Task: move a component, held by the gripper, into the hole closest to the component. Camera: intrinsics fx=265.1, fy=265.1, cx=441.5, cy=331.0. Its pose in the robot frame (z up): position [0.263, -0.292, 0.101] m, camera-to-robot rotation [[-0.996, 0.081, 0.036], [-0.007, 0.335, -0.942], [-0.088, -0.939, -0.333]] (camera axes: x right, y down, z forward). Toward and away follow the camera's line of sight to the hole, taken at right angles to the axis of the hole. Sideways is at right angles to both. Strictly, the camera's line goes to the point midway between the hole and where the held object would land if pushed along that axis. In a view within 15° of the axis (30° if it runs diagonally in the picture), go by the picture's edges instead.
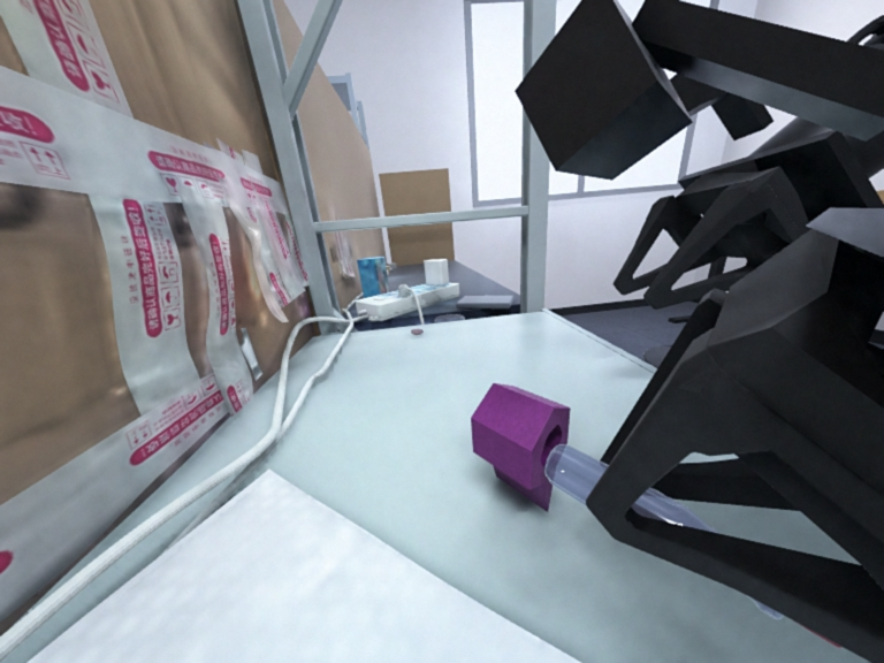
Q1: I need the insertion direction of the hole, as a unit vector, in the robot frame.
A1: [0.69, -0.73, 0.00]
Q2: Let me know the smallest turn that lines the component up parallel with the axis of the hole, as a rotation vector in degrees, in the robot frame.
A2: [1, 1, 1]
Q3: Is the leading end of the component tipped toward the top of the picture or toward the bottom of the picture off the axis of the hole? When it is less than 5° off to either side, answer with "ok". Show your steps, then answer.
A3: Leading end at [550, 459]
30 mm back along its center line: [626, 502]
If it were straight, that would be at [626, 500]
The difference has a component of 1.5 px toward the bottom of the picture
At about 2.75 px/mm, that's 1.5 / 2.75 = 0.5 mm
Its rear end leans asin(0.5 / 30) = 1° that way, so its leading end points toward the top of the picture
=> ok
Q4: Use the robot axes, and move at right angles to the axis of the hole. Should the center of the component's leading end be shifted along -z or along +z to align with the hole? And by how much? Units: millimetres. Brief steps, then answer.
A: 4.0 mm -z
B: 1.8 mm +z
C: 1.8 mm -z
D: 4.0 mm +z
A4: Move toward the bottom of the picture ≈ -5.4 mm, along [0.52, 0.49, -0.70]
Move to the far side ≈ -0.3 mm, along [-0.51, -0.48, -0.71]
z: -5.4 × -0.7 + -0.3 × -0.71 = 4.0 mm
=> D
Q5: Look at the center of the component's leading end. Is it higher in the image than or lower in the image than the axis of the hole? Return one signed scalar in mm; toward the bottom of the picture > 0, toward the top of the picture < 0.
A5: 5.4
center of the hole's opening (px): [551, 446]
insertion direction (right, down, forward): [-0.68, -0.19, 0.71]
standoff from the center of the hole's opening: 1.2 mm
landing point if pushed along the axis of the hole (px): [547, 457]
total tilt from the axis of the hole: 1°
